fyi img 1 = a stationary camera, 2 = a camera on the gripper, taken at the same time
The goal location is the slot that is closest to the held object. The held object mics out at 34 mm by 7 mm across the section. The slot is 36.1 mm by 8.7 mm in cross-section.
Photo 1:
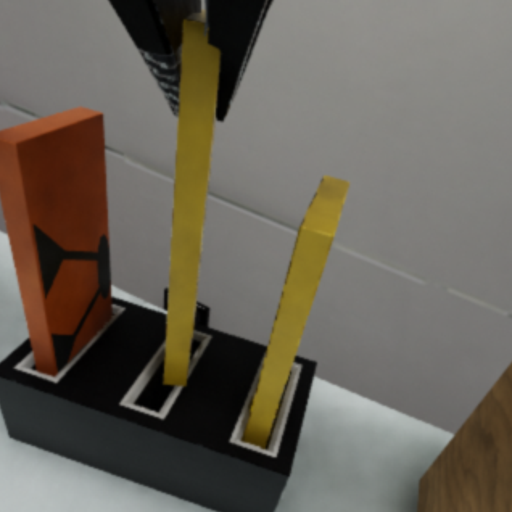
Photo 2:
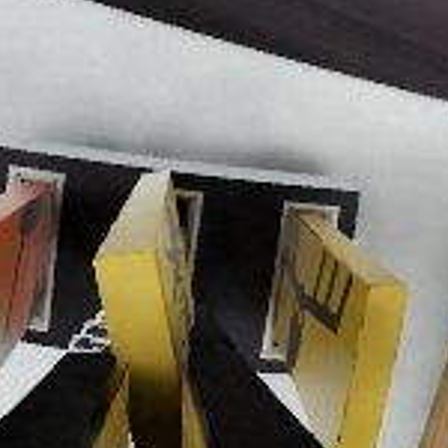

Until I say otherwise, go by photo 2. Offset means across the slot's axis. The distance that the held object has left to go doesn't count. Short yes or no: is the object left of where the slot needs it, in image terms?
No
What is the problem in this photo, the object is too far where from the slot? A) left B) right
B
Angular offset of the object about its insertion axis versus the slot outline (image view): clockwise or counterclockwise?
counterclockwise
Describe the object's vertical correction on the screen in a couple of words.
Move it down
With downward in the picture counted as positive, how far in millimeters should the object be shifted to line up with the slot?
+8 mm
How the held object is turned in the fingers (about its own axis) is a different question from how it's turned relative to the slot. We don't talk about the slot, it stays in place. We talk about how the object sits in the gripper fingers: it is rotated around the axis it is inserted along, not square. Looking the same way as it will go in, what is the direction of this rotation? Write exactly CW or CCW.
CCW
